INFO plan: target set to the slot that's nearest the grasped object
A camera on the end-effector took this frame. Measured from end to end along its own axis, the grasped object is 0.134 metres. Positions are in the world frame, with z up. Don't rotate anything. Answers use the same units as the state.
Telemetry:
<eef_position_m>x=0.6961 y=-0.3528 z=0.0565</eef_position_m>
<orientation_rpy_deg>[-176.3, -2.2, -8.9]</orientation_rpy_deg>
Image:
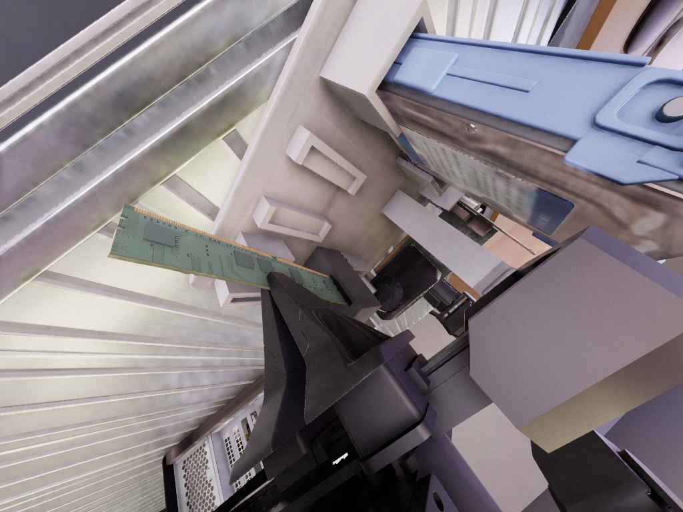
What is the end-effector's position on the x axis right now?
0.6961 m
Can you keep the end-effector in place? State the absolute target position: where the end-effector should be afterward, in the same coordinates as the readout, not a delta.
x=0.6961 y=-0.3528 z=0.0565
